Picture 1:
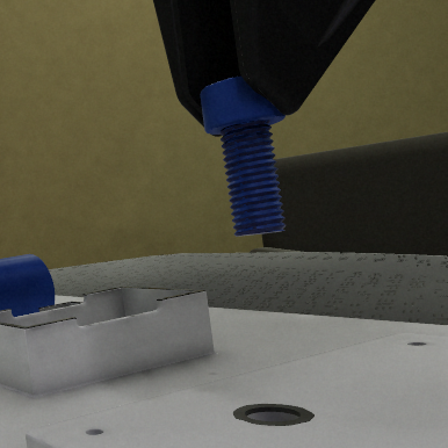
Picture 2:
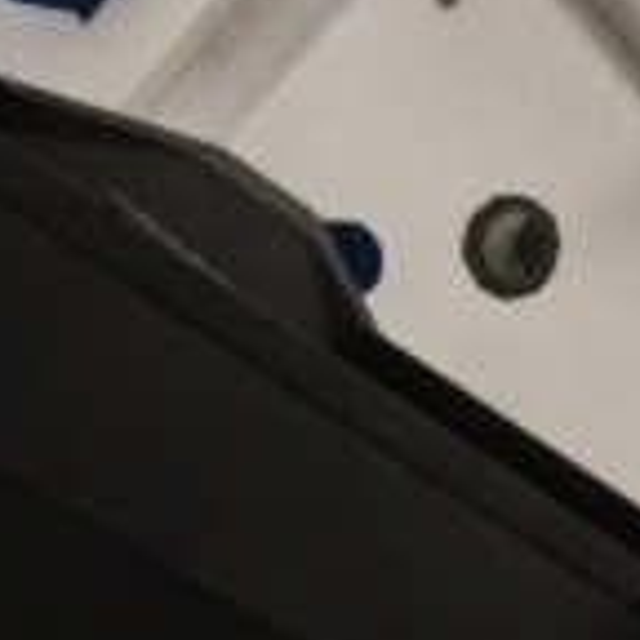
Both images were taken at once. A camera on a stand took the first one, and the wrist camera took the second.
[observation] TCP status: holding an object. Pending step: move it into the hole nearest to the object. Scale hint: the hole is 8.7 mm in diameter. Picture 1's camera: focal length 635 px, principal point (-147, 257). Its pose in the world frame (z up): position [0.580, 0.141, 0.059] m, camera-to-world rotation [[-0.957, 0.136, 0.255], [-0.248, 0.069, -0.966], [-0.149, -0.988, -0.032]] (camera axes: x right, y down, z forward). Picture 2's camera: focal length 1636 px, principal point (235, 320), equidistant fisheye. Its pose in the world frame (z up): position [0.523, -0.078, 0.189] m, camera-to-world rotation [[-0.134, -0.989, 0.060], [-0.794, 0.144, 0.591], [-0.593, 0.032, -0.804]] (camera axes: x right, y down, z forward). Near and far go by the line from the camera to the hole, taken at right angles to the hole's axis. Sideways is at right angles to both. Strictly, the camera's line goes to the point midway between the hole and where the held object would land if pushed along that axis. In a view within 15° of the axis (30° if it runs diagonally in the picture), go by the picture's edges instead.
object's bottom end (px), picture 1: (260, 233)
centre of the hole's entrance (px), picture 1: (272, 414)
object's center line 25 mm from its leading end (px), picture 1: (242, 99)
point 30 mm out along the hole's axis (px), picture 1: (251, 255)
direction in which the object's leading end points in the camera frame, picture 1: [0.10, 0.99, -0.06]
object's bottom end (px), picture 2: (347, 260)
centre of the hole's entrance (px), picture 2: (510, 247)
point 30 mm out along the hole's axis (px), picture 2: (380, 245)
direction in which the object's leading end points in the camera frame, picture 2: [0.51, -0.05, 0.86]
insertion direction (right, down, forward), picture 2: [0.59, -0.03, 0.80]
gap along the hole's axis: 34 mm
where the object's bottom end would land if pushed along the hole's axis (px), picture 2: (499, 260)
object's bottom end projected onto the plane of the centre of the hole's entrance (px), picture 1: (283, 416)
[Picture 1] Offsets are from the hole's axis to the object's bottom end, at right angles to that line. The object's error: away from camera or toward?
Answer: Toward the camera.
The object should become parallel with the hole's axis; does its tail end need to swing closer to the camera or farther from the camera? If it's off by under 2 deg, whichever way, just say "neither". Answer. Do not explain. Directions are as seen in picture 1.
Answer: closer
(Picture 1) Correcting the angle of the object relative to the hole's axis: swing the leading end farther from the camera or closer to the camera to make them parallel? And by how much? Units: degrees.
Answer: farther, 6 deg
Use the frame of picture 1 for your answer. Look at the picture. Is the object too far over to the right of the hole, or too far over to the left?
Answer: right
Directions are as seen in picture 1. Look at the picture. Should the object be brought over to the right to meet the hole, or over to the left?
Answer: left
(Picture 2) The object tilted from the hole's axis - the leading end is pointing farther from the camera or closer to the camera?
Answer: farther
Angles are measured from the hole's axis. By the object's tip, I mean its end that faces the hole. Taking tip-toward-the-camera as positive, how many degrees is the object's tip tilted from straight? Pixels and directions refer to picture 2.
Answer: -6 degrees
